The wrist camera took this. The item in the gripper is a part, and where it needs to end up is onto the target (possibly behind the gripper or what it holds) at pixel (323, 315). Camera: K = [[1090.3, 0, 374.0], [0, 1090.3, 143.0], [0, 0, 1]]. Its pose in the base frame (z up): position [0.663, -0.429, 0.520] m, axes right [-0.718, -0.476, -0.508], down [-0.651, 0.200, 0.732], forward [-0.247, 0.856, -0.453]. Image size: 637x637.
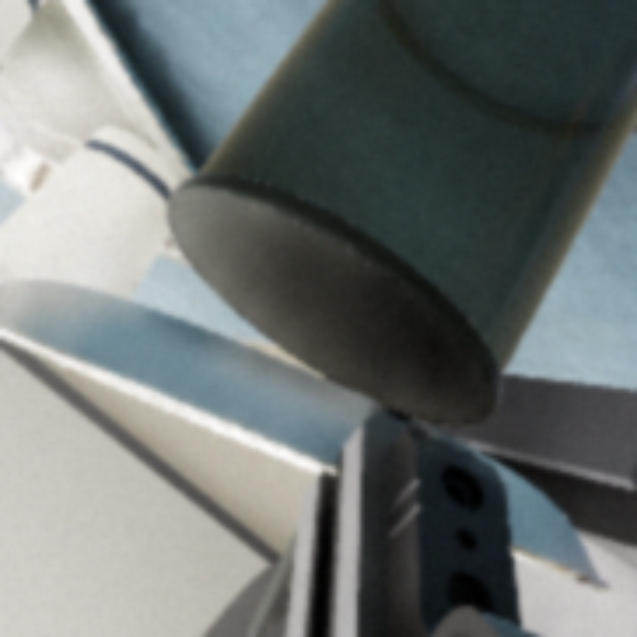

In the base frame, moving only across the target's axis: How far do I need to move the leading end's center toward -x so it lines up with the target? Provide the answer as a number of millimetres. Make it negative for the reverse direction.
0.0
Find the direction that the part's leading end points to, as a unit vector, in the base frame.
[0.23, -0.11, -0.97]
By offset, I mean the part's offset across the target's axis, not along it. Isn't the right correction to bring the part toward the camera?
No
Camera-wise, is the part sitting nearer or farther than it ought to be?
nearer
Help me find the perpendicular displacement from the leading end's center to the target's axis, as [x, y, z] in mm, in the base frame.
[0.0, 9.4, 0.0]
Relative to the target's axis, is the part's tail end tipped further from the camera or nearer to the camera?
further
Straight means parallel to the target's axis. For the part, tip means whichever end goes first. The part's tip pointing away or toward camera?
toward
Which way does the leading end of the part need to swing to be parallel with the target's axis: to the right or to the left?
right
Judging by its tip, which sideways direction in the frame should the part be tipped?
Right
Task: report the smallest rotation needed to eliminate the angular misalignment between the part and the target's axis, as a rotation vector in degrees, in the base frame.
[6, 13, 0]
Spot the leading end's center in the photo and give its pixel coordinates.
(294, 385)
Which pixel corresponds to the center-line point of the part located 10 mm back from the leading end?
(274, 432)
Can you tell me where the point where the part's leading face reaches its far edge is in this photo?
(278, 395)
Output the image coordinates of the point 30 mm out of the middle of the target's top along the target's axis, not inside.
(246, 431)
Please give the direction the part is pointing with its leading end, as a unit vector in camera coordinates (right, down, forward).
[0.38, -0.88, 0.29]
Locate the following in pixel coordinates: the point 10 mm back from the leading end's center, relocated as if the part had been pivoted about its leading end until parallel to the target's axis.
(267, 427)
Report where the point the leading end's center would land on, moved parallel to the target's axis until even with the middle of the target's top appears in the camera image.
(342, 312)
